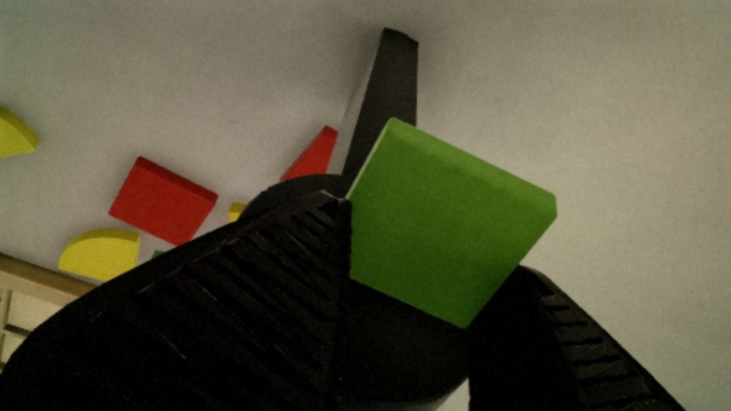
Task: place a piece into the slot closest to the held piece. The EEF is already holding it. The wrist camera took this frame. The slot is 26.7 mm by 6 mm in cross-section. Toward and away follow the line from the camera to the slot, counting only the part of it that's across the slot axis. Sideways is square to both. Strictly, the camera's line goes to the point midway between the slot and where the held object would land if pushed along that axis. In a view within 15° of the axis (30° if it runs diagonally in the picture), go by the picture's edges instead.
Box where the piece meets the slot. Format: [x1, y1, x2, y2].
[150, 1, 560, 411]
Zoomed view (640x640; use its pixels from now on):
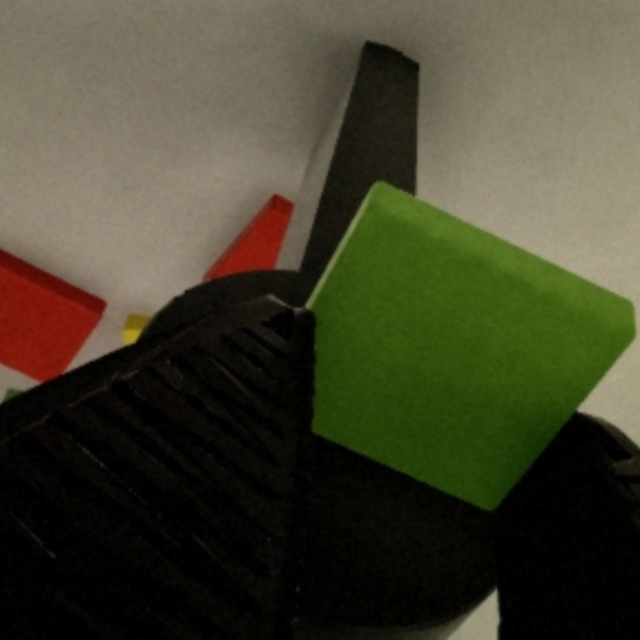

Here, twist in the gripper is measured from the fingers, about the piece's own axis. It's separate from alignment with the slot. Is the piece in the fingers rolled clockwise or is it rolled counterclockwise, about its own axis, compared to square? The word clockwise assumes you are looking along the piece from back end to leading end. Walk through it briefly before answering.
Across its leading end, its midline runs from (259, 393) to (493, 498)
Square in the fingers, that would run from (256, 404) to (493, 486)
So it's rolled about 7° clockwise
Answer: clockwise

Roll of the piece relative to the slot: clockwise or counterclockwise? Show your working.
Across its leading end, its midline runs from (259, 393) to (493, 498)
Matched to the slot, that would run from (257, 401) to (493, 490)
So it's rolled about 5° clockwise
Answer: clockwise

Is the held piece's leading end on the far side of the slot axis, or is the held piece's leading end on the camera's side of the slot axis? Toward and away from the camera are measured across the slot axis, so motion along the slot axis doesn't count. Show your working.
Leading end at (378, 446), slot at (337, 429)
Gap along the axis ≈ 6.8 mm
Pushed straight in, it lands at (350, 485)
Its miss has a component of 38.2 px towards the camera
Scale that way ≈ 7.32 px/mm
Offset = 38.2 / 7.32 = 5.2 mm
Answer: camera's side

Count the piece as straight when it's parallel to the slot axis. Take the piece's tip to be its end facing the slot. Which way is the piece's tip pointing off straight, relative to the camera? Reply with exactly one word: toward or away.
toward

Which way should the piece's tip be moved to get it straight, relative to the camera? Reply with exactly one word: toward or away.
away

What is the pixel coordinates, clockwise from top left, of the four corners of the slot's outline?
(221, 364), (454, 449), (452, 493), (210, 407)

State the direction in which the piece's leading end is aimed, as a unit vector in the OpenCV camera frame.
[-0.41, 0.69, 0.60]

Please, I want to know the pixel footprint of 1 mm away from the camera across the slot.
7.1
